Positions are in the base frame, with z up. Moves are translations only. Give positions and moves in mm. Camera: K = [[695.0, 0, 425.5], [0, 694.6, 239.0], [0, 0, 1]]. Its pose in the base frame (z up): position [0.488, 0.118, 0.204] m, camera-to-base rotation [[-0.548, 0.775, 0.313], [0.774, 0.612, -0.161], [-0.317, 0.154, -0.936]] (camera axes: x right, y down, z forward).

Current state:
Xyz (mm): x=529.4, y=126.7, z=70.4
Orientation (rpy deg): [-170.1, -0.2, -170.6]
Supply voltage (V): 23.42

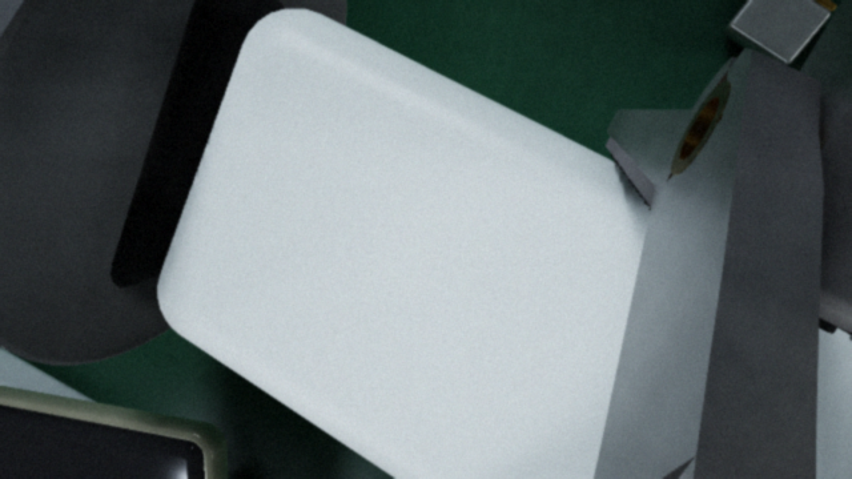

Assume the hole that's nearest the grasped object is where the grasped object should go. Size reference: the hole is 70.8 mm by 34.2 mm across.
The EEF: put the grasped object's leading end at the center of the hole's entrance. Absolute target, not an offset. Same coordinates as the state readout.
x=533.6, y=114.6, z=62.5
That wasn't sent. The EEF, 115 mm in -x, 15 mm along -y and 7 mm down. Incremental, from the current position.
x=-115.0, y=-15.0, z=-7.0
